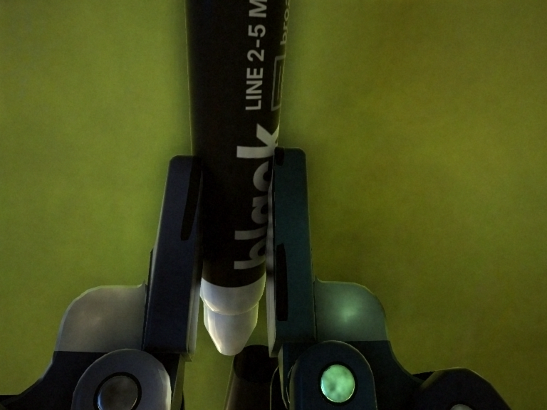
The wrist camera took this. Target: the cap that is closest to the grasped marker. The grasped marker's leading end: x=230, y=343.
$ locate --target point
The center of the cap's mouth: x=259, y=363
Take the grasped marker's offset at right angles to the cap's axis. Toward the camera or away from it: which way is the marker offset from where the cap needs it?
Away

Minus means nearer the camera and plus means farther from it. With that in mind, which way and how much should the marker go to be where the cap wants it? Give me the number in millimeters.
-1.1 mm

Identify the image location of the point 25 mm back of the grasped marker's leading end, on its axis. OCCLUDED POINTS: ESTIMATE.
x=231, y=275

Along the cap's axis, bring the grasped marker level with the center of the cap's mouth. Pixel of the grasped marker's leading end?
x=229, y=357

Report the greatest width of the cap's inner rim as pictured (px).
51

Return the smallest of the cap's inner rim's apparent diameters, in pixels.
38

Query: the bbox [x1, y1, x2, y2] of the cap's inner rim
[233, 345, 284, 384]

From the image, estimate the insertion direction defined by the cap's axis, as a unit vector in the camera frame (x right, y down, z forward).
[-0.11, 0.93, 0.35]

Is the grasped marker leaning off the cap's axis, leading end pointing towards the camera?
no

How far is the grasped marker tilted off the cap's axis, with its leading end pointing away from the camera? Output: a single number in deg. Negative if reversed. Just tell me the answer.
8.0

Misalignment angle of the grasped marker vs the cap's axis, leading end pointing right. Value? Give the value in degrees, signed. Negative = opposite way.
2.2

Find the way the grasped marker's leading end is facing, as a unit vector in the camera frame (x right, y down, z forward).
[-0.07, 0.87, 0.48]

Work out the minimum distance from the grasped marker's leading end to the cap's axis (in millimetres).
8.8
